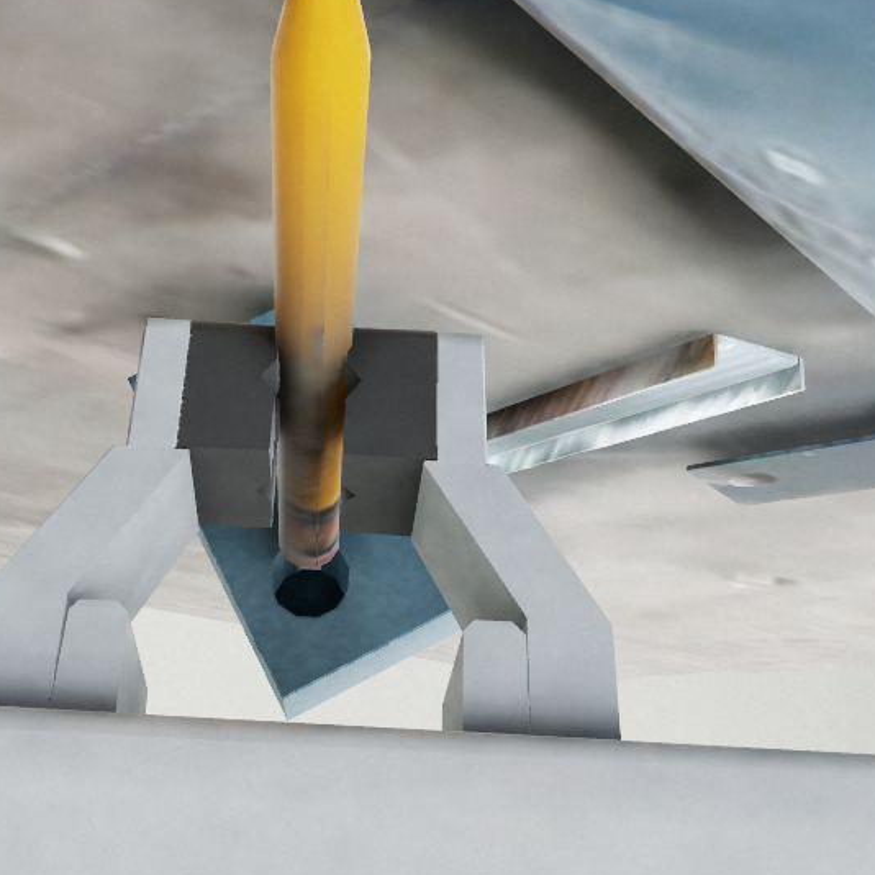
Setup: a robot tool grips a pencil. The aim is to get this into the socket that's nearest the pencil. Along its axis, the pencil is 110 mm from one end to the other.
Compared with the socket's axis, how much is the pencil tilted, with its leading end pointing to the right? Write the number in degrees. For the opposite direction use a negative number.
-0.8

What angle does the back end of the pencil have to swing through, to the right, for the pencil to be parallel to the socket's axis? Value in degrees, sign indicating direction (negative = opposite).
-0.8

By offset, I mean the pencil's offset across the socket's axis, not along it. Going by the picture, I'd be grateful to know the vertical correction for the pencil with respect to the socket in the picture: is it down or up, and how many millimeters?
Down, 3.6 mm

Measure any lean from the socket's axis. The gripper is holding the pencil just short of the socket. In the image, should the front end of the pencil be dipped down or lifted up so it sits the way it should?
up

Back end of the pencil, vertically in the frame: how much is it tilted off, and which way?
13.5°, up

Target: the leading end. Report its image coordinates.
(308, 546)

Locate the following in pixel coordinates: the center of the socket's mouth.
(309, 576)

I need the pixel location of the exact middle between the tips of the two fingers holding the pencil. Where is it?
(315, 345)

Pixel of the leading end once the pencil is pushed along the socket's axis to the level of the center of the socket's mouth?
(309, 551)

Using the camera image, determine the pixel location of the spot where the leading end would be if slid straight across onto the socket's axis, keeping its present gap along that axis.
(309, 572)
